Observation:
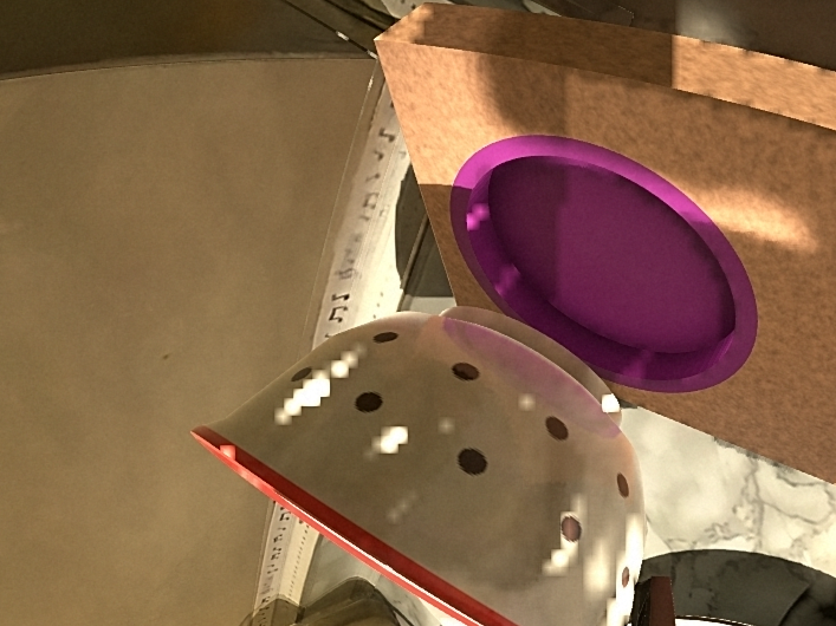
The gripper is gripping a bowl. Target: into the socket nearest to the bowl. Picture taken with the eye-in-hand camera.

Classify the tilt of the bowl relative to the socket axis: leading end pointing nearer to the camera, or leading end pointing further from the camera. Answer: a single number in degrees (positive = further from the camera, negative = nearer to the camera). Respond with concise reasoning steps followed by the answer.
Leading end at (526, 376)
50 mm back along its center line: (420, 544)
If it were straight, that would be at (414, 538)
The difference has a component of 2.8 px further from the camera
At about 0.69 px/mm, that's 2.8 / 0.69 = 4.1 mm
Its tail end leans asin(4.1 / 50) = 5° that way, so its leading end points nearer to the camera
Final answer: -5

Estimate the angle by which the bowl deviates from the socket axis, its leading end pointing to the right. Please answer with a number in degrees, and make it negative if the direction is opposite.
-2

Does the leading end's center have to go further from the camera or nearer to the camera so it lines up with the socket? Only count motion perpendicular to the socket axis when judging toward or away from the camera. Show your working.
Leading end at (526, 376), socket at (592, 280)
Gap along the axis ≈ 25.0 mm
Pushed straight in, it lands at (573, 307)
Its miss has a component of 33.5 px further from the camera
Scale that way ≈ 2.14 px/mm
Offset = 33.5 / 2.14 = 15.7 mm
Final answer: nearer

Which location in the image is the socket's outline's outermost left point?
(469, 198)

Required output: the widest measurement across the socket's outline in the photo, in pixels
301

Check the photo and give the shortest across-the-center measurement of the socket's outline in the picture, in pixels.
178

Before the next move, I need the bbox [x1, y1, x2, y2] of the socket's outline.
[467, 155, 734, 380]

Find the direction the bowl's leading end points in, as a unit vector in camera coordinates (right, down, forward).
[0.50, -0.77, 0.39]

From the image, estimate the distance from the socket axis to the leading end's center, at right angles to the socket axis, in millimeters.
15.6
